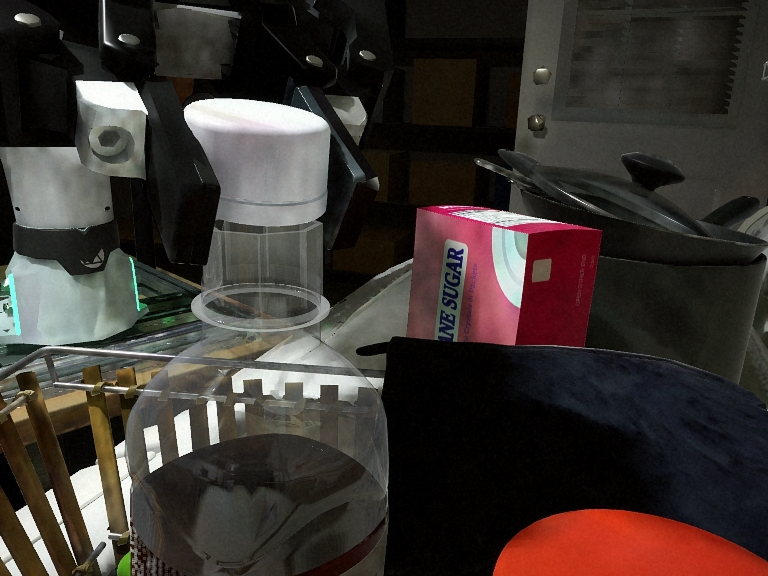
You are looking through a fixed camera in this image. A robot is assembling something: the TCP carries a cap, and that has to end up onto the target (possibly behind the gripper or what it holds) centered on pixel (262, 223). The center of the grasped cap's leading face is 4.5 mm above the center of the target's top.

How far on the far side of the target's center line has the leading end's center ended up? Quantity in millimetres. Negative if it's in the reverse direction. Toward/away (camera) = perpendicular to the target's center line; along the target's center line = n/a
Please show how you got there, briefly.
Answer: Leading end at (255, 200), target at (262, 223)
Gap along the axis ≈ 4.5 mm
Pushed straight on, it lands at (255, 220)
Its miss has a component of 2.7 px away from the camera
Scale that way ≈ 0.81 px/mm
Offset = 2.7 / 0.81 = 3.3 mm
Answer: 3.3
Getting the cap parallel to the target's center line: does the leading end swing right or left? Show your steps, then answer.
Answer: Leading end at (255, 200)
10 mm back along its center line: (257, 157)
If it were straight, that would be at (254, 155)
The difference has a component of 3.7 px right
At about 4.65 px/mm, that's 3.7 / 4.65 = 0.8 mm
Its back end leans asin(0.8 / 10) = 5° that way, so its leading end points left
Answer: right
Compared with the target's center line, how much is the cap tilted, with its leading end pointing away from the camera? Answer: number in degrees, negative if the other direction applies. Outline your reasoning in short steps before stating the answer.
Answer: If it were straight, the cap would be seen about 81° from end-on
It's seen about 70° from end-on
Its back end leans 81 - 70 = 11° toward the camera, so its leading end points away from the camera
Answer: 11
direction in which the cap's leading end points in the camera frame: [-0.15, 0.89, 0.44]
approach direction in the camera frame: [-0.03, 0.96, 0.28]
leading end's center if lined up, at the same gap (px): (261, 203)
